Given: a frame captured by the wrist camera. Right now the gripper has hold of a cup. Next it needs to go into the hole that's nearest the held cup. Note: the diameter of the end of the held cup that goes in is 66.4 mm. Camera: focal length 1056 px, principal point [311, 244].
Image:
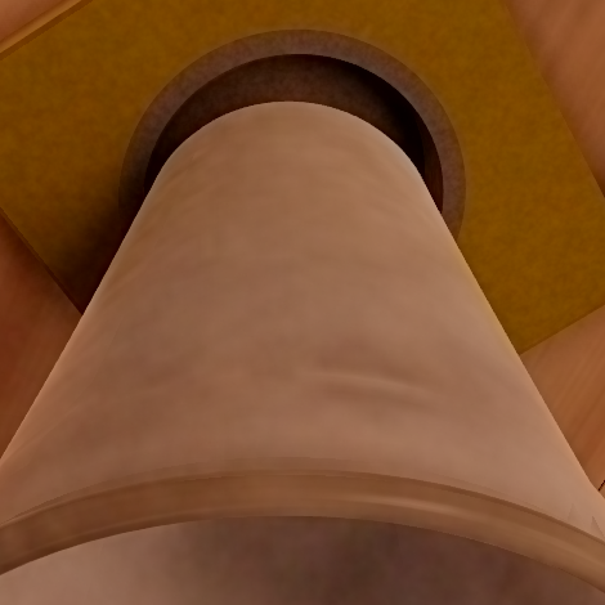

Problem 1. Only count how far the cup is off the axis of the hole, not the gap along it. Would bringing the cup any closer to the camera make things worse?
Yes
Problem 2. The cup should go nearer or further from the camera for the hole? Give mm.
Further, 1.6 mm.
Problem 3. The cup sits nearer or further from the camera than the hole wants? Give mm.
Nearer, 1.6 mm.
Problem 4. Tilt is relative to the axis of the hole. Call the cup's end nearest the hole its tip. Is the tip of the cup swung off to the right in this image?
Yes.
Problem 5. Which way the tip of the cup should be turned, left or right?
It should be turned to the left.
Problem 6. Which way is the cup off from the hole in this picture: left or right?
left
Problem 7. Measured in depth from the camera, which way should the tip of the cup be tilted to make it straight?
Away from the camera
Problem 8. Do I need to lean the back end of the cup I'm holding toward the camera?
Yes.
